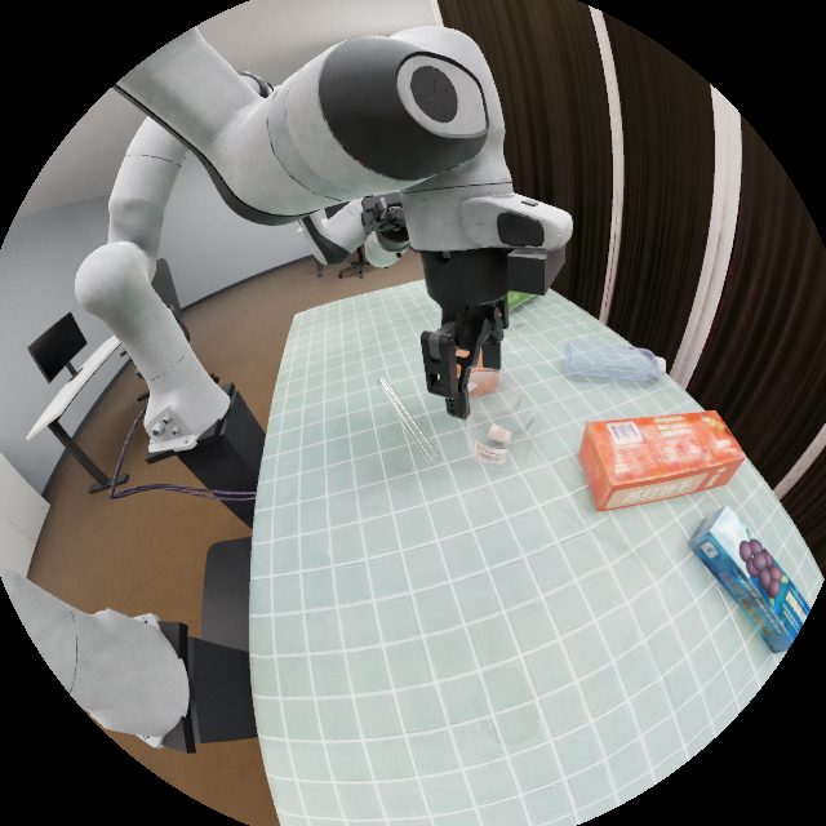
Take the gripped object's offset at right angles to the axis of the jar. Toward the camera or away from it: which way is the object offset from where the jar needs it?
Away
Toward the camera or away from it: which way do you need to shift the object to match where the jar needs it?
Toward
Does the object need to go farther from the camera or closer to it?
Closer to the camera, by 6.2 mm.
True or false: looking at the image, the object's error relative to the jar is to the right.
False
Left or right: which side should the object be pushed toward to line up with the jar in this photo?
right
